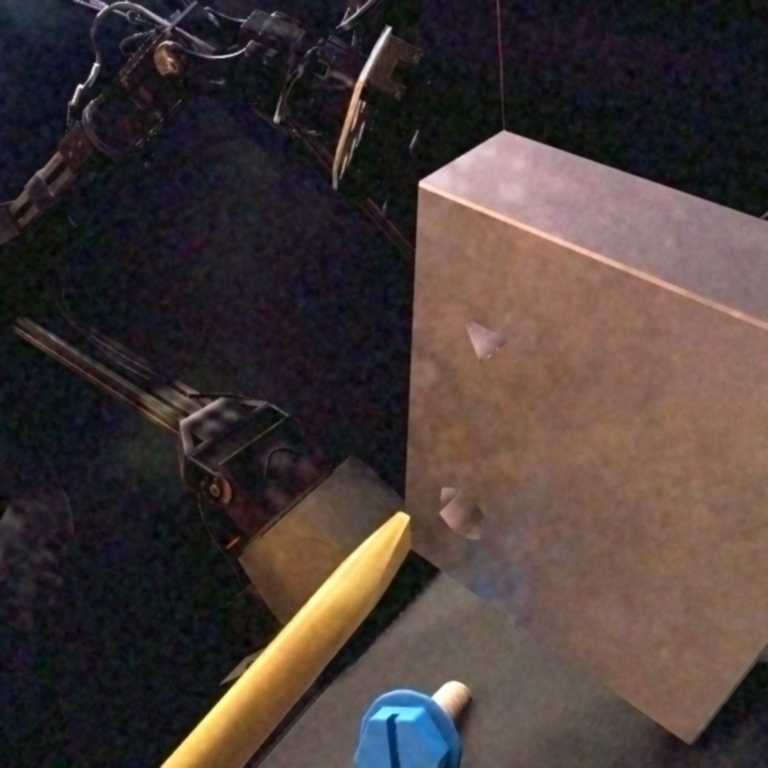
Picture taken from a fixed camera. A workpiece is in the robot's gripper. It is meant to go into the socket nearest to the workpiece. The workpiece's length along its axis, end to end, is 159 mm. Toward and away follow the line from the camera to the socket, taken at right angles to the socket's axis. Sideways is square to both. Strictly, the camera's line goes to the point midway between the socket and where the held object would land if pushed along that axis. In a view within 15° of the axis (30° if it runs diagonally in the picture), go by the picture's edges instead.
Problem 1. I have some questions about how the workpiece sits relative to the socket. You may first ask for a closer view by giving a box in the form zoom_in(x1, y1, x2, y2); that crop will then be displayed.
zoom_in(210, 370, 540, 700)
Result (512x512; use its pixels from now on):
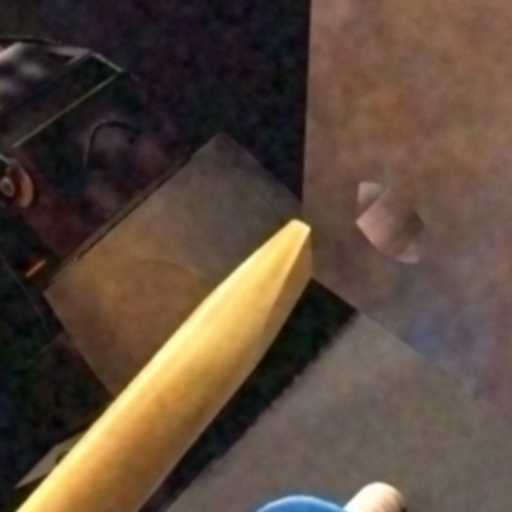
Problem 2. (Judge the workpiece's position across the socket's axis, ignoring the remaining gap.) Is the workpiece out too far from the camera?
Yes
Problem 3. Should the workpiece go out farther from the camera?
No
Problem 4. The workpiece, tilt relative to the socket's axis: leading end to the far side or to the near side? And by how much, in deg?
3.7° to the near side
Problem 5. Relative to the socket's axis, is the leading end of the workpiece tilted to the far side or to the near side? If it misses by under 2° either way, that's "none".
near side
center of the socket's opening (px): (389, 223)
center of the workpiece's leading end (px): (305, 245)
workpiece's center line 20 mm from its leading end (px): (218, 346)
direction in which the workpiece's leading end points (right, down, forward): [0.61, -0.60, 0.51]
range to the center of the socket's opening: 17.3 cm
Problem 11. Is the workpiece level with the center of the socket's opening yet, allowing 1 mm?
no
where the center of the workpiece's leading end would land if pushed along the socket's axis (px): (348, 201)
